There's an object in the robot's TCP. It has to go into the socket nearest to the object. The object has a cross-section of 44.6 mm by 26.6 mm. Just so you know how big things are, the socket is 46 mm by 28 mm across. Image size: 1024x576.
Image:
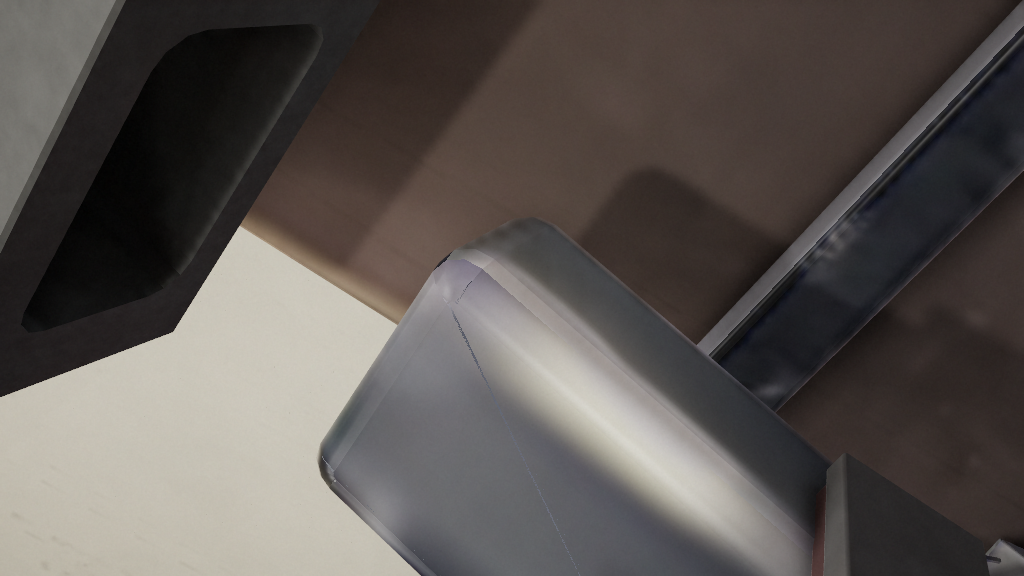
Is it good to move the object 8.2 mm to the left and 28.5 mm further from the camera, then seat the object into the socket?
Not yet. That move goes the wrong way. Swing the object's rear end 3 deg to the left, pivoting on its leading end. Twist it 3 deg clockwise, as seen from its rear end. Move the object 8.2 mm to the left and 28.5 mm nearer to the camera. Then slide it straight in.
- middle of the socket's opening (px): [174, 180]
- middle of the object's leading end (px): [412, 332]
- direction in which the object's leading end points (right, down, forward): [-0.74, -0.65, 0.17]
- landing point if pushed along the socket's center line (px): [283, 200]
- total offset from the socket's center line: 29.7 mm
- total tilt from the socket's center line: 3 deg
